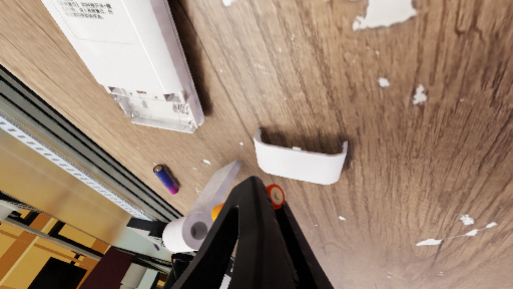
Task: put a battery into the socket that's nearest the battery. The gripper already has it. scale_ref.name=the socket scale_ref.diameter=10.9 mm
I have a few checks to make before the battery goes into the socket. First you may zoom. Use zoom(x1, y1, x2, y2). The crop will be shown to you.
zoom(140, 150, 250, 260)
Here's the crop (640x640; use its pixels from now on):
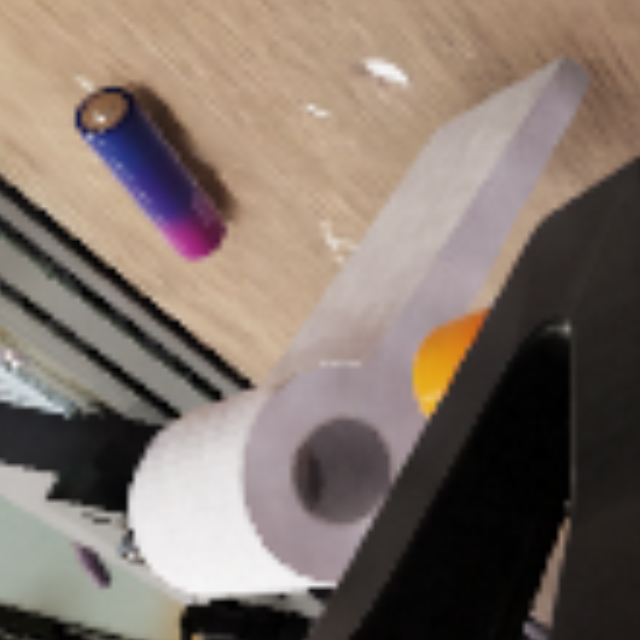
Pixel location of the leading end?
[457, 379]
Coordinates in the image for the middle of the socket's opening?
[343, 470]
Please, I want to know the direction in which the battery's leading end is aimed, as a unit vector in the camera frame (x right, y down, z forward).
[-0.65, 0.37, 0.66]
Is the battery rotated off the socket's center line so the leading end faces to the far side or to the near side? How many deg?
Can't tell exactly from this view: probably between 22.0 degrees to the near side and 12.0 degrees to the far side. I'd look again from closer, or from another side.
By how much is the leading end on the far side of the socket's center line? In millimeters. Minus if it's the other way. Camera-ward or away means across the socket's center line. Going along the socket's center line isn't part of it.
-2
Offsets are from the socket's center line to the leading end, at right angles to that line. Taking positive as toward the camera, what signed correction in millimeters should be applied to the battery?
-2 mm
